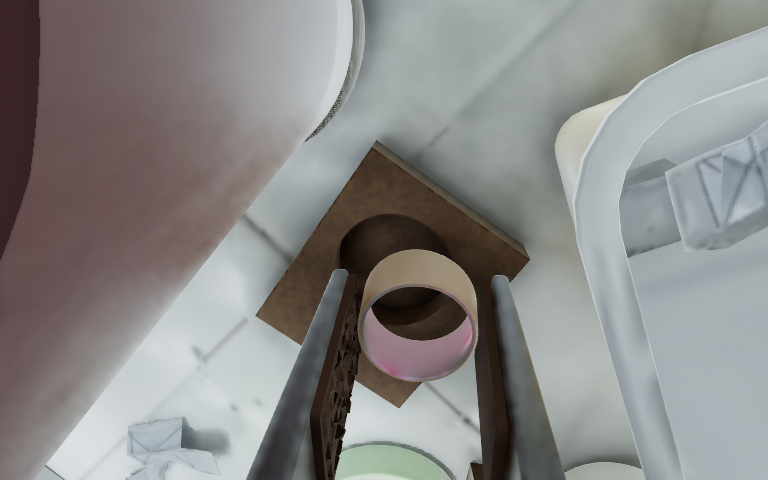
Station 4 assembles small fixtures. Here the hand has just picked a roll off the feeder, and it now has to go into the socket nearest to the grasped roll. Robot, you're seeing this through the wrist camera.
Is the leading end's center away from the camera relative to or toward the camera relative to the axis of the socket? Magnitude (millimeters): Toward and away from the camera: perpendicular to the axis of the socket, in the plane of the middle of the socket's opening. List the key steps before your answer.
Leading end at (420, 298), socket at (394, 271)
Gap along the axis ≈ 14.1 mm
Pushed straight in, it lands at (421, 278)
Its miss has a component of 4.2 px away from the camera
Scale that way ≈ 3.01 px/mm
Offset = 4.2 / 3.01 = 1.4 mm
=> Away, 1.4 mm
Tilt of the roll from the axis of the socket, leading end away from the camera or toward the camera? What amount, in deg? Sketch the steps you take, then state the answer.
Leading end at (420, 298)
10 mm back along its center line: (418, 319)
If it were straight, that would be at (419, 315)
The difference has a component of 4.0 px away from the camera
At about 3.38 px/mm, that's 4.0 / 3.38 = 1.2 mm
Its rear end leans asin(1.2 / 10) = 7° that way, so its leading end points toward the camera
=> Toward, 7 degrees
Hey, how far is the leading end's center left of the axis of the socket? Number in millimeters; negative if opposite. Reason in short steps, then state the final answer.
Leading end at (420, 298), socket at (394, 271)
Gap along the axis ≈ 14.1 mm
Pushed straight in, it lands at (421, 278)
Its miss has a component of 27.8 px right
Scale that way ≈ 3.27 px/mm
Offset = 27.8 / 3.27 = 8.5 mm
=> -8.5
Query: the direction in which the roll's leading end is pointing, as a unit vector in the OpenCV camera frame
[0.09, -0.44, 0.89]
